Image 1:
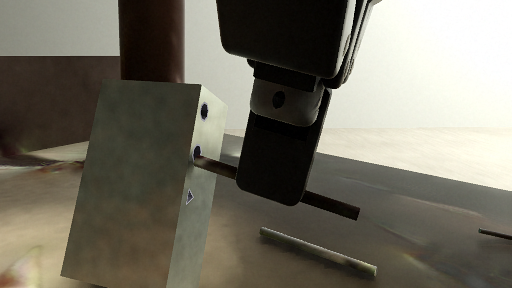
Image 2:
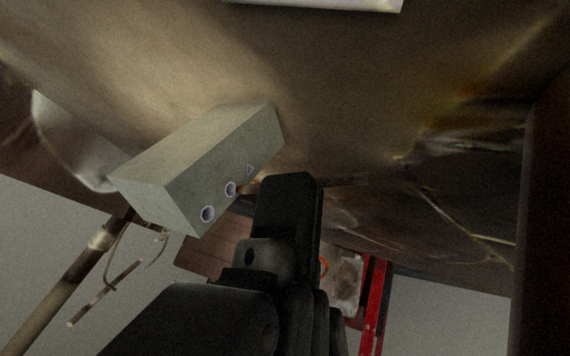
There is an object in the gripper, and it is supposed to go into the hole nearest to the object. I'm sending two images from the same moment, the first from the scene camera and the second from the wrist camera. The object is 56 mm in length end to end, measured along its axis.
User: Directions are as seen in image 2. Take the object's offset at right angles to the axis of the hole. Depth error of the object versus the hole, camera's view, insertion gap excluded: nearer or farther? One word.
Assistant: farther
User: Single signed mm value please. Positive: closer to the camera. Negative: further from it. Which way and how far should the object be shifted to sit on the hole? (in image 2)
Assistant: 3.4
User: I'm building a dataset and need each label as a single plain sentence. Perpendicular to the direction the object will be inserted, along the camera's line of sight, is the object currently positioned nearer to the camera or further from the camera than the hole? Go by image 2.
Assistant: It is positioned further from the camera.
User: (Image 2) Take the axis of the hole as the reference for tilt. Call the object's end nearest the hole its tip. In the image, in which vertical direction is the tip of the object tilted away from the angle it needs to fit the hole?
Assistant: Down
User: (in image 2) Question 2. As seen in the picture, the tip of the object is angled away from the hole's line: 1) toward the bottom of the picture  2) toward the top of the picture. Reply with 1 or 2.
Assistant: 1
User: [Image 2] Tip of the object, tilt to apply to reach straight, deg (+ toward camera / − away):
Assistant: -3°
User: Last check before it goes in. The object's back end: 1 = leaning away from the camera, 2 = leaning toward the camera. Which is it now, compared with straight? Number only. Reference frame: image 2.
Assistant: 1
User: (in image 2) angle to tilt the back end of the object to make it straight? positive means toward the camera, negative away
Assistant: +3°
